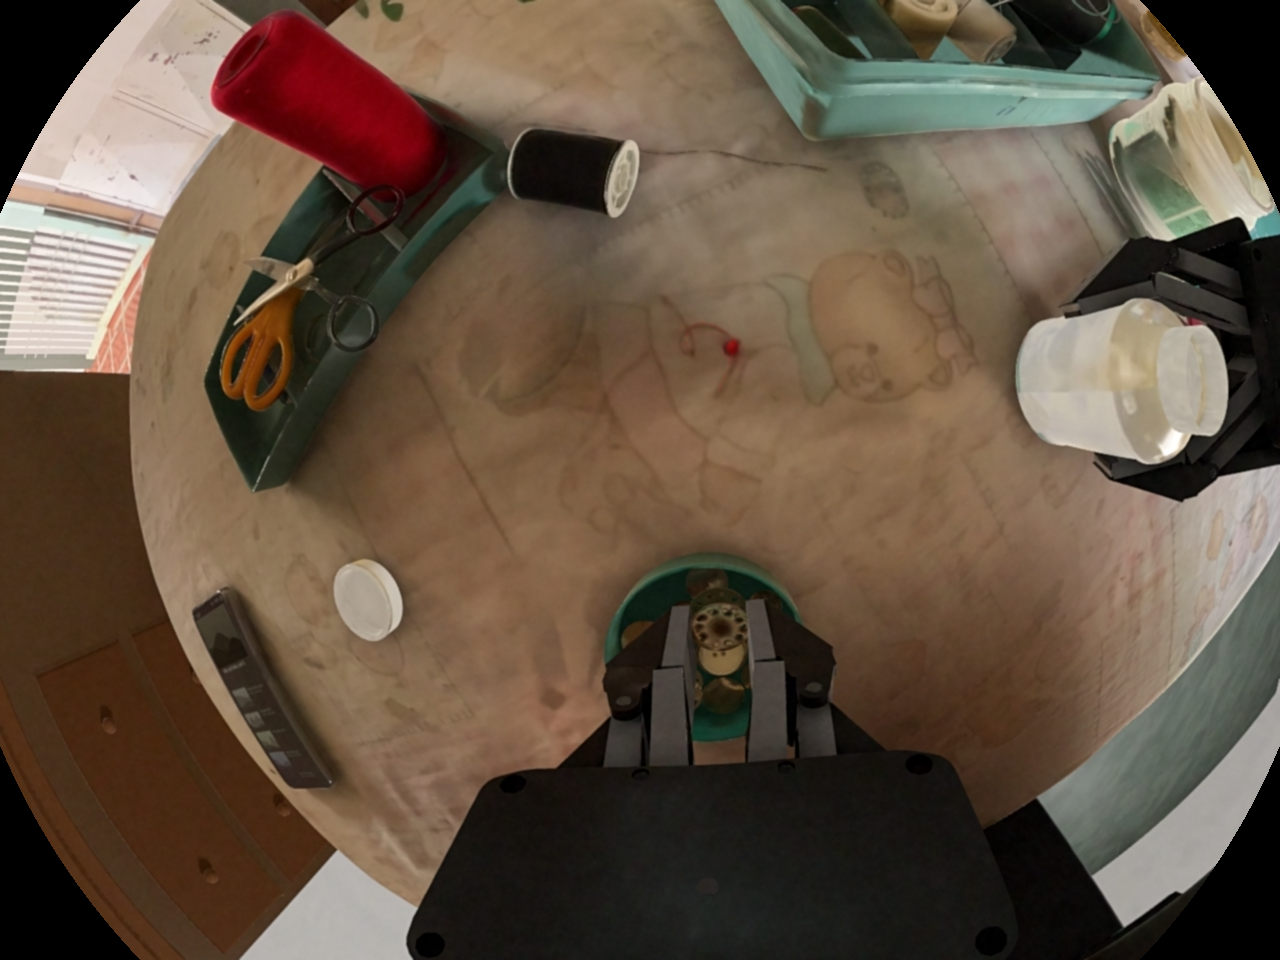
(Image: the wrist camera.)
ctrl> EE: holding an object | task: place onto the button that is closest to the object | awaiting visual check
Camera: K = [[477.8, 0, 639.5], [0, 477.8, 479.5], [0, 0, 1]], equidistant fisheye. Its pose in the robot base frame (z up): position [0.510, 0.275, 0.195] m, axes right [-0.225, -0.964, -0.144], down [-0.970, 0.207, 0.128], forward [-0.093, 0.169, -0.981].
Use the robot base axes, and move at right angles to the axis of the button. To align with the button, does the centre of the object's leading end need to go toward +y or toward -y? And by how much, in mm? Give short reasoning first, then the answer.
Move to the right ≈ -4.4 mm, along [-0.19, -0.98, 0.00]
Move away from the viewer ≈ 0.5 mm, along [-0.98, 0.19, 0.00]
y: -4.4 × -0.98 + 0.5 × 0.19 = 4.4 mm
So: +y, 4.4 mm
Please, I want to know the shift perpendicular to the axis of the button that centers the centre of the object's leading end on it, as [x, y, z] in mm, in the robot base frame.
[0.3, 4.5, 0.0]
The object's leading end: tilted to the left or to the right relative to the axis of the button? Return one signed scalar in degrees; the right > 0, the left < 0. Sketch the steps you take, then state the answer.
Leading end at (718, 610)
10 mm back along its center line: (718, 627)
If it were straight, that would be at (718, 622)
The difference has a component of 0.3 px to the right
At about 2.96 px/mm, that's 0.3 / 2.96 = 0.1 mm
Its back end leans asin(0.1 / 10) = 1° that way, so its leading end points to the left
So: -1
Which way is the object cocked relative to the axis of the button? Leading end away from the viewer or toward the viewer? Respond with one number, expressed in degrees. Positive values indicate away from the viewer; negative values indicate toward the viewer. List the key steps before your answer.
Leading end at (718, 610)
10 mm back along its center line: (718, 627)
If it were straight, that would be at (718, 622)
The difference has a component of 5.4 px away from the viewer
At about 2.66 px/mm, that's 5.4 / 2.66 = 2.0 mm
Its back end leans asin(2.0 / 10) = 12° that way, so its leading end points toward the viewer
So: -12
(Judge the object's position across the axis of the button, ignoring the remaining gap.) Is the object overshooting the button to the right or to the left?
right
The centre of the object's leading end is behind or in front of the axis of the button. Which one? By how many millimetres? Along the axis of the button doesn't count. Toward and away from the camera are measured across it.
in front, 0.5 mm
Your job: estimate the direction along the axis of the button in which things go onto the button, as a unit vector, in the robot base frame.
[0.00, 0.00, -1.00]
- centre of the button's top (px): (706, 584)
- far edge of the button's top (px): (706, 604)
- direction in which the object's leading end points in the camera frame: [0.12, -0.33, 0.94]
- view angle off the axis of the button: 20 deg
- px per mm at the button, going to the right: 2.4
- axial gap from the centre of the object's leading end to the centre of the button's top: 29.9 mm
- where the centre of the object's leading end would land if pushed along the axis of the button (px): (717, 582)
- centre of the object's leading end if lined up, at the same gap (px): (705, 612)
